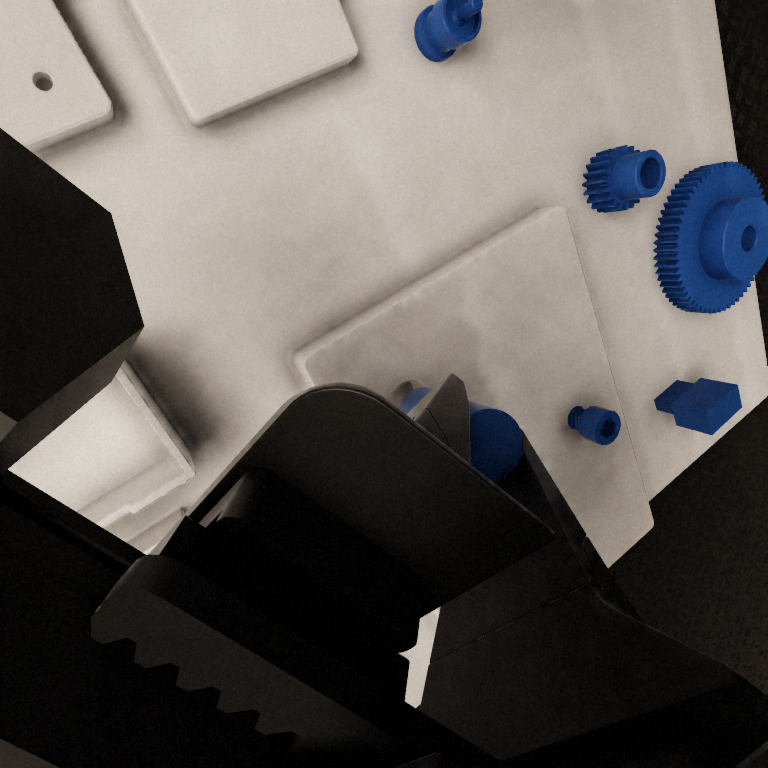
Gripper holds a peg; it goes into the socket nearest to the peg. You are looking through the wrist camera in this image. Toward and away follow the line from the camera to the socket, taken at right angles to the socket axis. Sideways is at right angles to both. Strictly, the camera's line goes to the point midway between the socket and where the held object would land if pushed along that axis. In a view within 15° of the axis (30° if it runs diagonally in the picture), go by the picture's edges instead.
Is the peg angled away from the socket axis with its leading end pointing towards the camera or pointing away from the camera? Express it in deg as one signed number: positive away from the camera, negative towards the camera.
15

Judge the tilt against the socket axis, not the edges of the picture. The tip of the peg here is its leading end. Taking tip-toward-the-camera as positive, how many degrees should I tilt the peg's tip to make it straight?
15 degrees

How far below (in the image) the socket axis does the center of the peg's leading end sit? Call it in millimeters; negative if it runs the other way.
0.2

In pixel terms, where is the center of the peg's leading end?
(423, 413)

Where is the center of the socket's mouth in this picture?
(411, 406)

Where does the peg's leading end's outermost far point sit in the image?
(445, 423)

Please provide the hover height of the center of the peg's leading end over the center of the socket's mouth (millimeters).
7.5

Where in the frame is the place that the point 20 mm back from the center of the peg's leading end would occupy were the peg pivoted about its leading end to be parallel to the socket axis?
(460, 430)

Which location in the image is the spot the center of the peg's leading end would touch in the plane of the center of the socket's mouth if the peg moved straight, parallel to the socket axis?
(411, 407)
